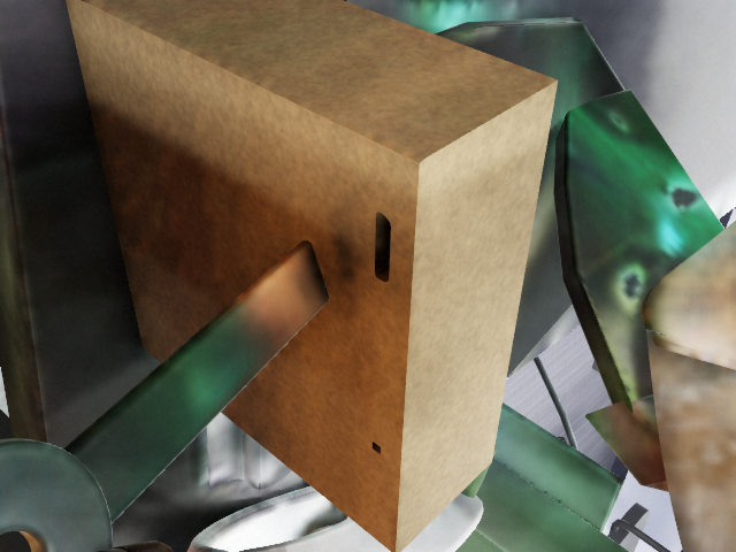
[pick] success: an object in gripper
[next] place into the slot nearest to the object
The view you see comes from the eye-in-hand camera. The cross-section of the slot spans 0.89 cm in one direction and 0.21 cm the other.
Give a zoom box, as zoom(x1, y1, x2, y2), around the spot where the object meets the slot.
zoom(60, 80, 460, 480)
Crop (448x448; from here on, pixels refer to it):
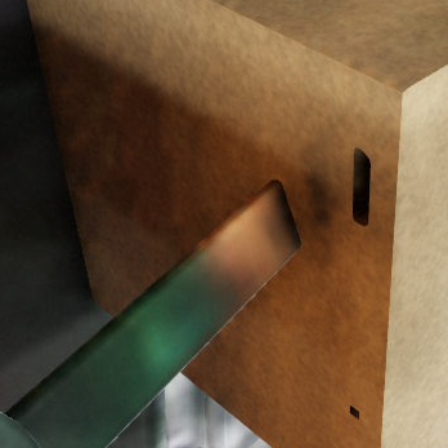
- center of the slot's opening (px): (361, 188)
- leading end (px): (290, 211)
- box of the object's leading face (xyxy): [274, 176, 305, 244]
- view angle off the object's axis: 46°
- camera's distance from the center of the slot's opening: 8.8 cm
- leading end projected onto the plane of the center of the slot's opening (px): (309, 199)
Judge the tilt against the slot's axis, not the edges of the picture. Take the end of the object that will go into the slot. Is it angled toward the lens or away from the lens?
Away from the lens
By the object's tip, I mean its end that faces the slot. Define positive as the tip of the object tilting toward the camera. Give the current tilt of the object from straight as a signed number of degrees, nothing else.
-12
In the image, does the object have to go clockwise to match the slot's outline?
Yes.
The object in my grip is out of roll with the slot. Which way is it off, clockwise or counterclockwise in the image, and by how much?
Counterclockwise, by 22°.
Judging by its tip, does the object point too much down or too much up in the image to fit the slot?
up
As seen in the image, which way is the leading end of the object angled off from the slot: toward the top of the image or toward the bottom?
top
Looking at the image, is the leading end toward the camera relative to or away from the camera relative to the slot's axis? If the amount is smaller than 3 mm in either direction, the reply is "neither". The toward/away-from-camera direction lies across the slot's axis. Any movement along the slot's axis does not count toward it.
away
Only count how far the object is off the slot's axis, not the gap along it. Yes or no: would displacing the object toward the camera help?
Yes
